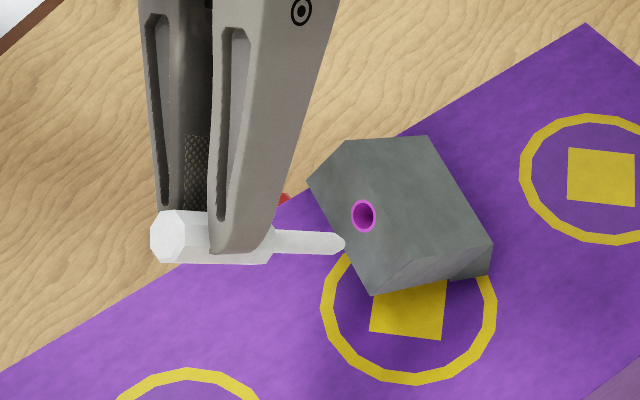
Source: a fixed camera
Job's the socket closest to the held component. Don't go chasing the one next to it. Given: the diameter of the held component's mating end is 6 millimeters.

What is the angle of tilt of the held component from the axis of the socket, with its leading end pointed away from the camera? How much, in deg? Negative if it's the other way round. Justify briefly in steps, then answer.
If it were straight, the held component would be seen about 42° from end-on
It's seen about 40° from end-on
Its rear end leans 42 - 40 = 2° nearer to the camera, so its leading end points further from the camera
Answer: 2
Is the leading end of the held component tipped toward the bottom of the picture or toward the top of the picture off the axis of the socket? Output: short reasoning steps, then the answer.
Leading end at [341, 244]
50 mm back along its center line: [205, 238]
If it were straight, that would be at [202, 267]
The difference has a component of 28.1 px toward the top of the picture
At about 4.18 px/mm, that's 28.1 / 4.18 = 6.7 mm
Its rear end leans asin(6.7 / 50) = 8° that way, so its leading end points toward the bottom of the picture
Answer: Down
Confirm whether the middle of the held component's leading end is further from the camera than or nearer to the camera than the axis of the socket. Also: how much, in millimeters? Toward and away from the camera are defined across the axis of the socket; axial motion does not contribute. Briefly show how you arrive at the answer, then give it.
Leading end at [341, 244], socket at [363, 216]
Gap along the axis ≈ 13.8 mm
Pushed straight in, it lands at [374, 238]
Its miss has a component of 7.1 px nearer to the camera
Scale that way ≈ 2.67 px/mm
Offset = 7.1 / 2.67 = 2.7 mm
Answer: Nearer, 2.7 mm
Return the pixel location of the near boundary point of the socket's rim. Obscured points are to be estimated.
[373, 214]
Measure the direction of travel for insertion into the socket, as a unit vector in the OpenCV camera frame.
[0.68, -0.08, 0.73]
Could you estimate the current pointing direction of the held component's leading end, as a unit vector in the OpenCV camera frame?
[0.66, 0.06, 0.75]
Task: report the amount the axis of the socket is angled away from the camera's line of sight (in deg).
41°
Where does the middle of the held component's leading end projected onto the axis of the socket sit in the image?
[330, 220]
